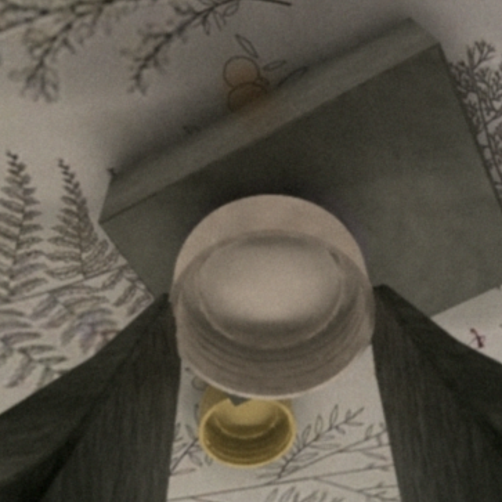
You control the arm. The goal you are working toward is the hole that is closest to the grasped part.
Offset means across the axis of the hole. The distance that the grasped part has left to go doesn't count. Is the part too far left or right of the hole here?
left
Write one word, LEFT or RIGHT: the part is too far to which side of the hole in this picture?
LEFT
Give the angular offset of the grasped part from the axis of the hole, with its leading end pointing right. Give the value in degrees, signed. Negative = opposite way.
3.2
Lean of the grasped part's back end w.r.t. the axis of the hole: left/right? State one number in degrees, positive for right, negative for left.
-3.2
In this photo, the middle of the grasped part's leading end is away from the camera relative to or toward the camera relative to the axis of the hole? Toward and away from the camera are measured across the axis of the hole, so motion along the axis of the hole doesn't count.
Toward
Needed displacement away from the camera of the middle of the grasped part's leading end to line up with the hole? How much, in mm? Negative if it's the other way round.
10
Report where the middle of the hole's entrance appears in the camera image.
(274, 266)
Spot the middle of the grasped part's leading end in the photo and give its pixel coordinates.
(269, 276)
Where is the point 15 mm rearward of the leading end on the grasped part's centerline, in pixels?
(271, 317)
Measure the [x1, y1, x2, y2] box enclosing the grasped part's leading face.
[177, 192, 362, 349]
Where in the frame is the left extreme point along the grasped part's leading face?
(179, 287)
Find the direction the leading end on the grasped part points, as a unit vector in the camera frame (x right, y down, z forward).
[-0.02, -0.52, 0.86]
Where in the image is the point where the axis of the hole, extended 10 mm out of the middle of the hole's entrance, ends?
(277, 287)
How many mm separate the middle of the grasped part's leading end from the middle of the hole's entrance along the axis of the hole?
21 mm
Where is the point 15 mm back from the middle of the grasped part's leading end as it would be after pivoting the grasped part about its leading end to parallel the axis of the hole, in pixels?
(275, 315)
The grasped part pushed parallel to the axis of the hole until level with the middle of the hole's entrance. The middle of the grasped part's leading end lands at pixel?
(263, 230)
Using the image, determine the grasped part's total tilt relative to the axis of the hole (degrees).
3.2 deg
